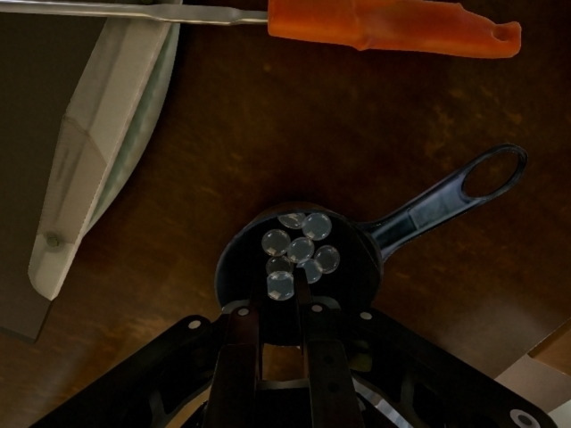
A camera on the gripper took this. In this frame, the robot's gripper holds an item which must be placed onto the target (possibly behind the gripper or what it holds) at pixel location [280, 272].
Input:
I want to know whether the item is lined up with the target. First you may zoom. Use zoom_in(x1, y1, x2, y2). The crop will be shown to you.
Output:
zoom_in(230, 220, 330, 320)
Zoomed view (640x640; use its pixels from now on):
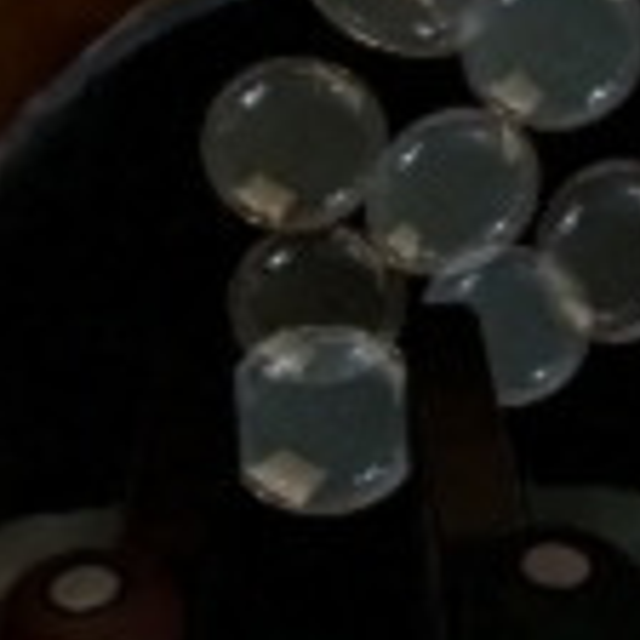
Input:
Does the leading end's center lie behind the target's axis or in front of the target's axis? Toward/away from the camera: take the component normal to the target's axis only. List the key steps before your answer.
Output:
Leading end at (323, 396), target at (319, 334)
Gap along the axis ≈ 16.8 mm
Pushed straight on, it lands at (318, 294)
Its miss has a component of 39.5 px toward the viewer
Scale that way ≈ 8.21 px/mm
Offset = 39.5 / 8.21 = 4.8 mm
So: In front
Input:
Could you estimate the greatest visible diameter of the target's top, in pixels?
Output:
110
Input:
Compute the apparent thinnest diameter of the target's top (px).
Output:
92
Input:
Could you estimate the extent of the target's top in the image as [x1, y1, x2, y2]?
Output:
[264, 288, 374, 380]
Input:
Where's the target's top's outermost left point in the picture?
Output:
(263, 337)
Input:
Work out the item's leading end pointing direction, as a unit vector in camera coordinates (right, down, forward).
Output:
[-0.03, -0.36, 0.93]
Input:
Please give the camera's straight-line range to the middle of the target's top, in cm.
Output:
17.5 cm
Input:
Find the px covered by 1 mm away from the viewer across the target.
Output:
8.1
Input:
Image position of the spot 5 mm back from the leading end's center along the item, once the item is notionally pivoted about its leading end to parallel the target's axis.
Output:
(325, 431)
